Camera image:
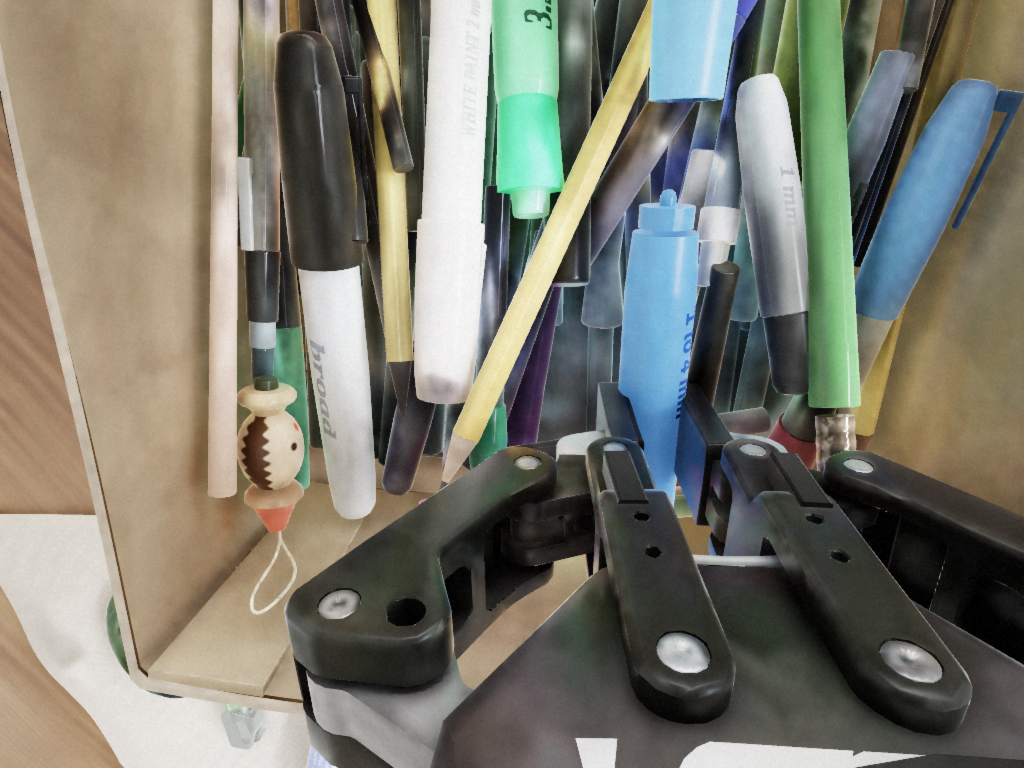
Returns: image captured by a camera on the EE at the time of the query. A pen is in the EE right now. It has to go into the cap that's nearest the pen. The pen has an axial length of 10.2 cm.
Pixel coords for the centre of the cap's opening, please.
(685, 100)

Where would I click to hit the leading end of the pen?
(668, 189)

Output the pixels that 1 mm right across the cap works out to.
4.7

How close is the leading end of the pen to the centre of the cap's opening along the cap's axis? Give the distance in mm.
19 mm

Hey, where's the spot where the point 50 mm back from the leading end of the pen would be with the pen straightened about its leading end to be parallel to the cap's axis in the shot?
(653, 387)

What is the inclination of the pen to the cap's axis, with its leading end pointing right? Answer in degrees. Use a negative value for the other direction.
0

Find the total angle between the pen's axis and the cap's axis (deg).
1 deg

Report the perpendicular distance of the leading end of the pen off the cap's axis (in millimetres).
2 mm
